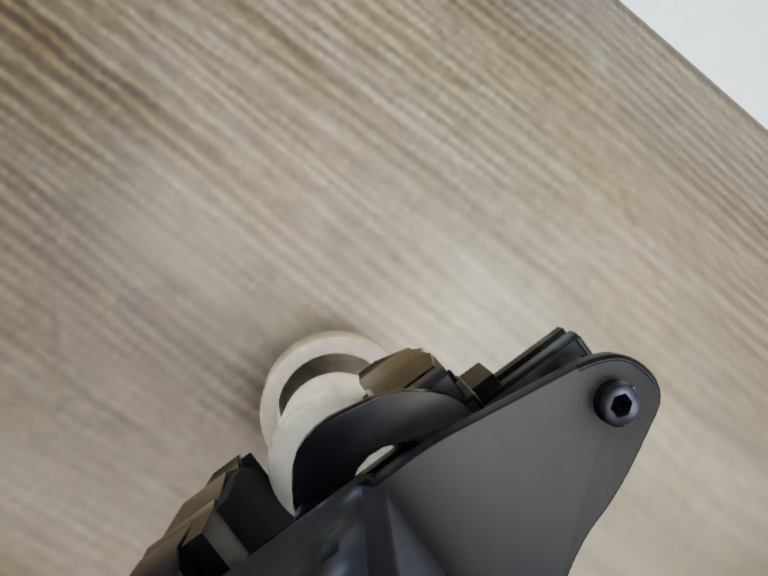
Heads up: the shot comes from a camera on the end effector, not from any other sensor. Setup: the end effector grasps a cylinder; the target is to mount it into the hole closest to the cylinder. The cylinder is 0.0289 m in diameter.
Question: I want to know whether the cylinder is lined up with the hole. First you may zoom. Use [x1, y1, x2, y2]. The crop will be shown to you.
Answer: [200, 290, 440, 530]
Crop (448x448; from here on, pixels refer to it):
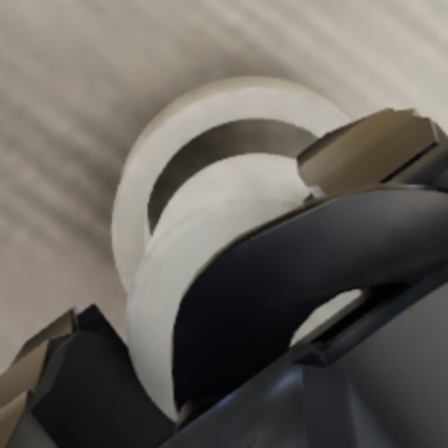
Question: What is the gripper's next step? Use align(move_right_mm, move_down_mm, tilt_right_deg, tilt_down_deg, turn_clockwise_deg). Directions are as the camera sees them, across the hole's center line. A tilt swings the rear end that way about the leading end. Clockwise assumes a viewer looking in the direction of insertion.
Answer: align(0.3, -1.7, 4, 1, 0)
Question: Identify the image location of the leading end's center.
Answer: (258, 258)
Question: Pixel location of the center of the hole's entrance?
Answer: (255, 228)
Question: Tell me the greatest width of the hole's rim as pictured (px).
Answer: 224 px
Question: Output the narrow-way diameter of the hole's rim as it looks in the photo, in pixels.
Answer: 216 px
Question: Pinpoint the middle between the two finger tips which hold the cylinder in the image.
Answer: (258, 306)
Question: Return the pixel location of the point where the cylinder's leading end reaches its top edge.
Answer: (258, 153)
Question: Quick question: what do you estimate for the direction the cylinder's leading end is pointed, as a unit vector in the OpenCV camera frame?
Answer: [-0.05, -0.04, 1.00]
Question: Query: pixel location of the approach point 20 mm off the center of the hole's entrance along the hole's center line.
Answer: (265, 265)
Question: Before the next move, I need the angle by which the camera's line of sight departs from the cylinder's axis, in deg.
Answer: 14 degrees
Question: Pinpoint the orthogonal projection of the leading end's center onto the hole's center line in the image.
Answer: (260, 246)
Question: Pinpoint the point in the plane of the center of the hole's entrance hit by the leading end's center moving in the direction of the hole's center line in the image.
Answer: (254, 240)
